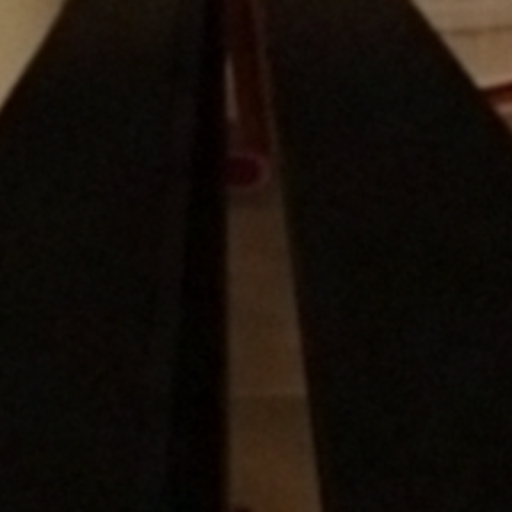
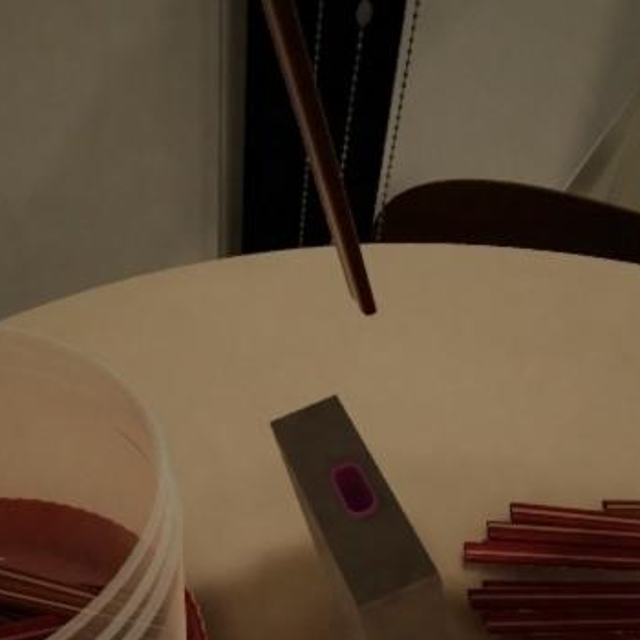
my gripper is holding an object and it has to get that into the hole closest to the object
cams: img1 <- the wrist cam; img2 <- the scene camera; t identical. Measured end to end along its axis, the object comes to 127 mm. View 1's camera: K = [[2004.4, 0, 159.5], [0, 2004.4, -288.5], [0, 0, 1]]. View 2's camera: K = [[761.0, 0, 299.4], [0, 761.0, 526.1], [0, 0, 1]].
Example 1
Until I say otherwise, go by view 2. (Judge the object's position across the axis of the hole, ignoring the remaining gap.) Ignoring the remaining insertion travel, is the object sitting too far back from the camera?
Yes.
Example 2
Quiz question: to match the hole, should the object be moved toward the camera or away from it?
Toward it
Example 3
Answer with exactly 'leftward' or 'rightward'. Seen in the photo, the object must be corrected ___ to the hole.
leftward
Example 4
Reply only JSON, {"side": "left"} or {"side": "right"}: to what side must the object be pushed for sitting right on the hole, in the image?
{"side": "left"}
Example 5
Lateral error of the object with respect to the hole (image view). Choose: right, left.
Right
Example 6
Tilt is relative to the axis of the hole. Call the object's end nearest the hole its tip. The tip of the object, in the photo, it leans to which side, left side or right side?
right
